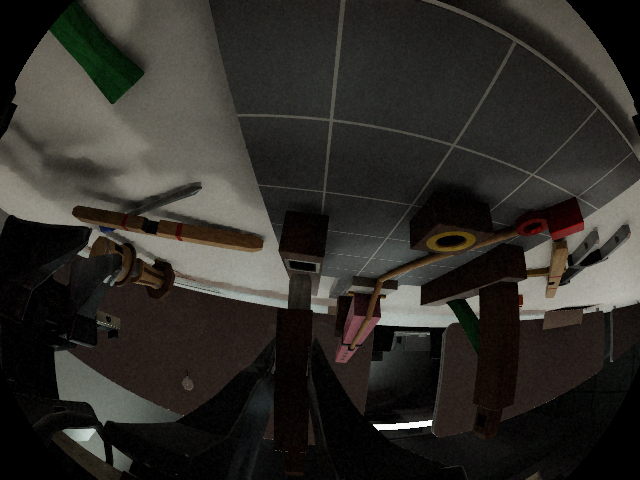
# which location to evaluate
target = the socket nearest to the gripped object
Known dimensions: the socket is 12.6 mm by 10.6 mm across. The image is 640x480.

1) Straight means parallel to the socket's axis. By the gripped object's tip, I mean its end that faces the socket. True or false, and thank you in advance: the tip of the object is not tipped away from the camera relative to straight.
True
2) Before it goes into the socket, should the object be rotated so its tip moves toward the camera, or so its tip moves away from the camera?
It should be rotated so its tip moves away from the camera.
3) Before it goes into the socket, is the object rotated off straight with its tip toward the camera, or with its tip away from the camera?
It's rotated with its tip toward the camera.
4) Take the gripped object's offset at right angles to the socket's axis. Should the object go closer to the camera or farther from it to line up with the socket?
Closer
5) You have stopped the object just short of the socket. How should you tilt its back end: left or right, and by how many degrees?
Left, 5°
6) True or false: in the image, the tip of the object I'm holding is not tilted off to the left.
False
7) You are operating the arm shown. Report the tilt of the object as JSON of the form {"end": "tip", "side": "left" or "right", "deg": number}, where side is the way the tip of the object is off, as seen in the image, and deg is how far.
{"end": "tip", "side": "left", "deg": 5}
